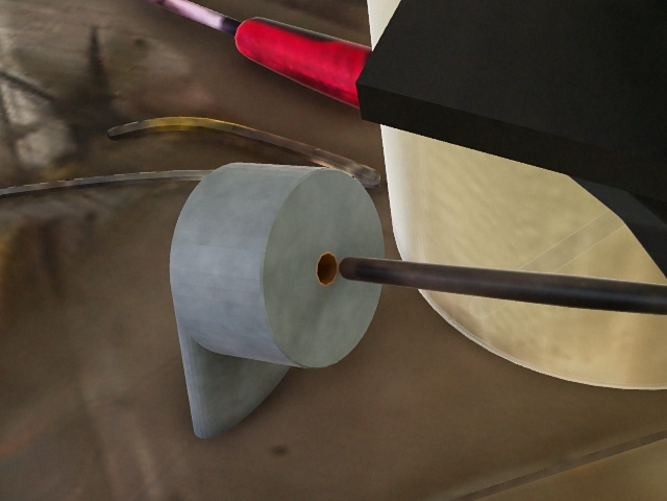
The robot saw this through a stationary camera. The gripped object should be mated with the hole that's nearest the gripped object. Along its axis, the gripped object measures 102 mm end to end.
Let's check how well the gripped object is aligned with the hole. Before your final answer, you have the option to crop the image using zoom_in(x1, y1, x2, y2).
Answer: zoom_in(270, 170, 460, 360)
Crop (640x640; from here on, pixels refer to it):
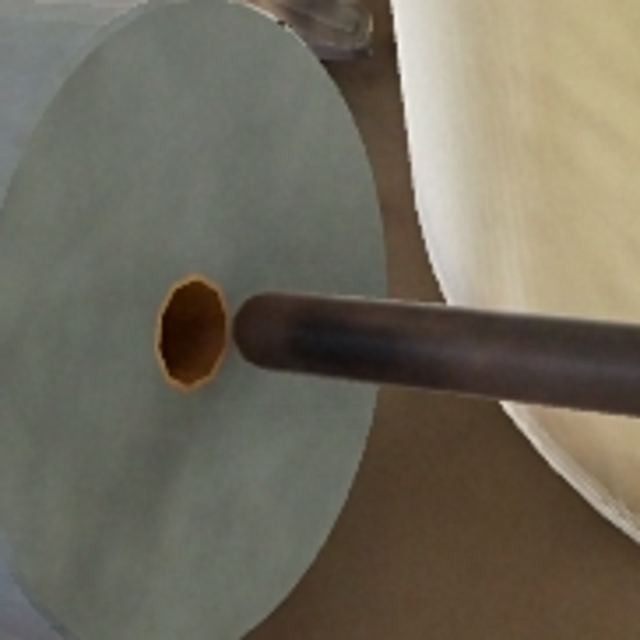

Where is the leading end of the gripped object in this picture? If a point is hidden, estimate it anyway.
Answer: (239,327)

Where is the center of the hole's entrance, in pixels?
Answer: (192,332)

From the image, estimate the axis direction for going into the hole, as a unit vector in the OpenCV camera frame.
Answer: [-0.79, -0.08, 0.60]

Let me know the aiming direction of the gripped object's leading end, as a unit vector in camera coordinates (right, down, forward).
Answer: [-0.78, -0.07, 0.62]

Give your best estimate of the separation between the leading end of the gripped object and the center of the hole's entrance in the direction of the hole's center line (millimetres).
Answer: 1.0 mm

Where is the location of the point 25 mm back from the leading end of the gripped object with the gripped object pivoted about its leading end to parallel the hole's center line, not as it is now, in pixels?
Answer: (583,366)

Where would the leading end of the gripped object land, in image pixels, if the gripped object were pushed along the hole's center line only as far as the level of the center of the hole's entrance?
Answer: (226,326)

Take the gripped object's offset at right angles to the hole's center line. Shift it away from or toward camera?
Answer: Toward

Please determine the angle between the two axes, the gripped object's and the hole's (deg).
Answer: 1°
